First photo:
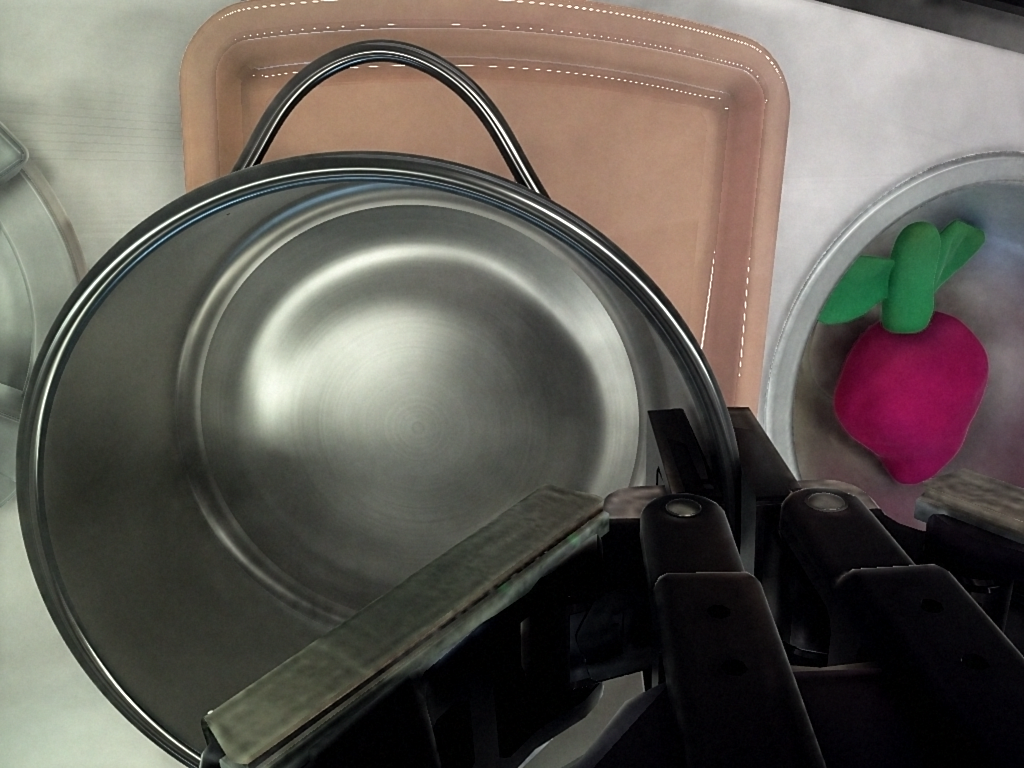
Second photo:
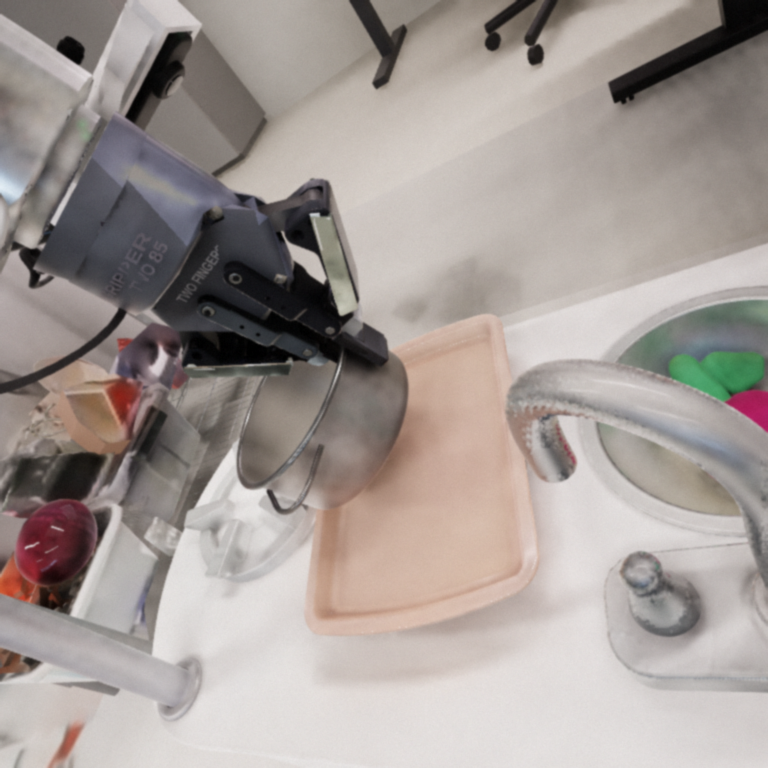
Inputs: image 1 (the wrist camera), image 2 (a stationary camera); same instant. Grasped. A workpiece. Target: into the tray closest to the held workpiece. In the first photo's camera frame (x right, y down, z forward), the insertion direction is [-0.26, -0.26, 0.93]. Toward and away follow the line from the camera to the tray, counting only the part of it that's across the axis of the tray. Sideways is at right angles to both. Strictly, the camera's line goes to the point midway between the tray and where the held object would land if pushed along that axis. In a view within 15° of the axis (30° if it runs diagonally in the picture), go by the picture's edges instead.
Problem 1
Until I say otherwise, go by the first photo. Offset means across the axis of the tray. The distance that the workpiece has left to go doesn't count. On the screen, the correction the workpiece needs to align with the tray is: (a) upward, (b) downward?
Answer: (b) downward
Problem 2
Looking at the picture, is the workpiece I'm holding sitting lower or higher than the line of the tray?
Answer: higher
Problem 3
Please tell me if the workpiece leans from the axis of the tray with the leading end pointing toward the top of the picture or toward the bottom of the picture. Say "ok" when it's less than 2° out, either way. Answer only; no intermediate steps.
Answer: ok
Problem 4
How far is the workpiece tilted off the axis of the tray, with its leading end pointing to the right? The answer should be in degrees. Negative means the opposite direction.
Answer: 17.1
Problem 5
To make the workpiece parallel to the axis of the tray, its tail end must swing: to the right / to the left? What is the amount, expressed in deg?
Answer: 17.1° right
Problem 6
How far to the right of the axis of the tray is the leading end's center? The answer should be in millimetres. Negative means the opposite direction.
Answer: -25.6
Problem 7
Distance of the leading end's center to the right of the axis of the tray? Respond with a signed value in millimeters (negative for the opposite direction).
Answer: -25.6
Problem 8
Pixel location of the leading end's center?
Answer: [418, 426]
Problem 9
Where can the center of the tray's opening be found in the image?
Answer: [500, 442]
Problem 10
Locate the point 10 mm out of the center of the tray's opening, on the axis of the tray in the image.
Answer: [510, 455]
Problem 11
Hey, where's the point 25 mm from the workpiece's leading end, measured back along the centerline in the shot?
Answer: [401, 467]
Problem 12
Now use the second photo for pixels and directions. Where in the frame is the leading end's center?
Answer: [356, 430]
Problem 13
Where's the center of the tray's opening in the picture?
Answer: [409, 454]
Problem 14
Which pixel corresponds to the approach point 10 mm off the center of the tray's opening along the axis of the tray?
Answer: [401, 447]
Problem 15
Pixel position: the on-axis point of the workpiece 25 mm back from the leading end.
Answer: [325, 414]
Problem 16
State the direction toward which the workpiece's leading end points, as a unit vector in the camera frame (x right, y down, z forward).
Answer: [0.77, 0.44, 0.47]
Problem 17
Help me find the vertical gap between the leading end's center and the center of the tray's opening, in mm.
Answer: 25.2
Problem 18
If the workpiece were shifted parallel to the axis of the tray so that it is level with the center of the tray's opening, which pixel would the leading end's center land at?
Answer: [377, 449]
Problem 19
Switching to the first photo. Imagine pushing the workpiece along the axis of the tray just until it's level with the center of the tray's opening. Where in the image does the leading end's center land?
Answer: [402, 396]
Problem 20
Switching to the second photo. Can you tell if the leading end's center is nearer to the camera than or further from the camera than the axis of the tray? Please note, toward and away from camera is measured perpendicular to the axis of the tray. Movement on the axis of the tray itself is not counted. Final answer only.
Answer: further
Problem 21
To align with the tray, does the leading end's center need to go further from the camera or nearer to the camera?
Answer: nearer
